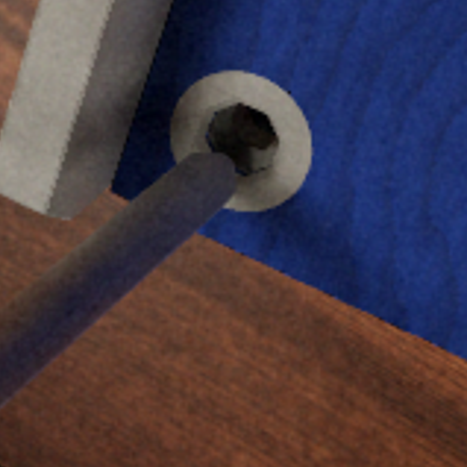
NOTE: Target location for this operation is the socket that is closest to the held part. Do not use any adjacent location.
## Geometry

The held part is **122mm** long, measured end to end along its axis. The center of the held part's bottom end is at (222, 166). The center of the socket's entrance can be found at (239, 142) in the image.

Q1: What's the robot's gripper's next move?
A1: Move the held part 1.0 mm right and 2.4 mm up in the image. Then slide it straight in.
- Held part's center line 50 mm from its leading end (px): (38, 325)
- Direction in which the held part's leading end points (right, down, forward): [0.50, -0.34, 0.80]
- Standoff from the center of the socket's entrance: 2.8 mm
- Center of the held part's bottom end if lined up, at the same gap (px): (231, 149)
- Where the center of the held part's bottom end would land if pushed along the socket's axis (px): (230, 158)
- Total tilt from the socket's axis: 2 degrees
